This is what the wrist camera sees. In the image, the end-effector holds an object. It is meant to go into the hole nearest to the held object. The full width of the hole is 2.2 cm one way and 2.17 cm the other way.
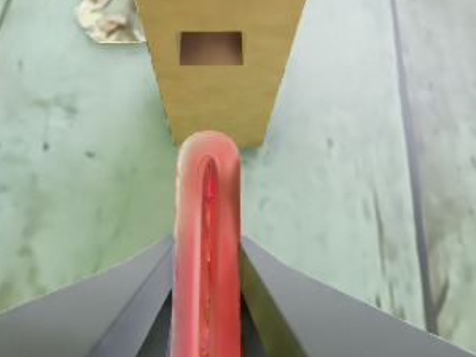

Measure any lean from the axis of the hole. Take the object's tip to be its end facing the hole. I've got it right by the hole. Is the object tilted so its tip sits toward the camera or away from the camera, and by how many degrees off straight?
Tip toward the camera, 8°
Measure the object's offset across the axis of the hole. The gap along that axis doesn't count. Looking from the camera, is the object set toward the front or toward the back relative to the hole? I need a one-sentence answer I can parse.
It is set toward the front.
